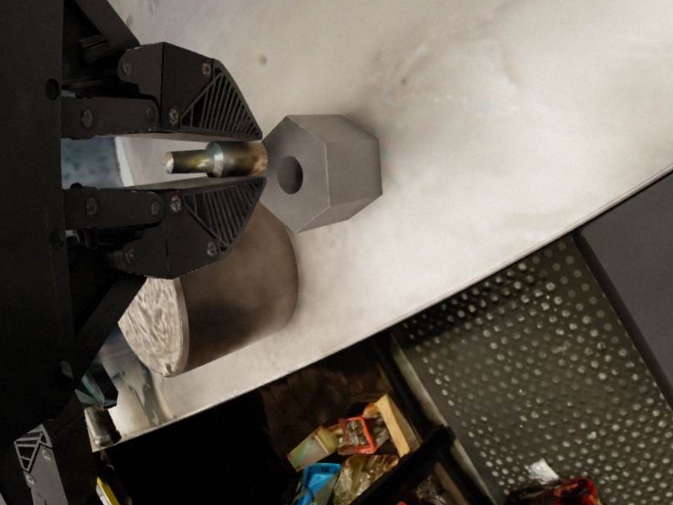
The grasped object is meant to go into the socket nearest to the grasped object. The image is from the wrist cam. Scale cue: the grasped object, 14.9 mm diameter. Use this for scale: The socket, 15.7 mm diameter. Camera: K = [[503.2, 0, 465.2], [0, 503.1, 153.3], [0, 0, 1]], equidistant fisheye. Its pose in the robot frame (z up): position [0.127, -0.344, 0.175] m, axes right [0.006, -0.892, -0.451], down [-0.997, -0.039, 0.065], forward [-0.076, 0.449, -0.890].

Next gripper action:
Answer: Swing the grasped object's back end 2 degrees toward the bottom of the picture, pivoting on its leading end. Move the grasped object 8.0 mm toward the bottom of the picture and 12.8 mm nearer to the camera. Then push it straight in.

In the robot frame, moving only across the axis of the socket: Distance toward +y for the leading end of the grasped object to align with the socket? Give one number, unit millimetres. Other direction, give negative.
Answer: -13.7

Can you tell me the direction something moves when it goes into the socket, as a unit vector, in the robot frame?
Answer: [0.00, 0.00, -1.00]

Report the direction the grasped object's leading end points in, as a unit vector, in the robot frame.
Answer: [-0.04, -0.03, -1.00]

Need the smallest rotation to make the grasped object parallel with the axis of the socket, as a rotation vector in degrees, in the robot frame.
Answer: [2, -2, 0]

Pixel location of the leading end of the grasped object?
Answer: (256, 158)

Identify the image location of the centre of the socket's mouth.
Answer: (289, 174)

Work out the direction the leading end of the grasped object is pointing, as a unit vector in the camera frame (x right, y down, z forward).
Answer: [0.48, -0.03, 0.88]

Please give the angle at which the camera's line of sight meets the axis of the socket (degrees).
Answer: 47 degrees

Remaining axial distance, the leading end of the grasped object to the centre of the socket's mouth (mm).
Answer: 6.1 mm

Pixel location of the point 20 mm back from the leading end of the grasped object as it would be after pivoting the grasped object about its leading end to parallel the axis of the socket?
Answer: (217, 162)

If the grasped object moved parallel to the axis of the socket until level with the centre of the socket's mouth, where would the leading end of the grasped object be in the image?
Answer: (267, 157)

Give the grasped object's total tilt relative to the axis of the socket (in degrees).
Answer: 3 degrees
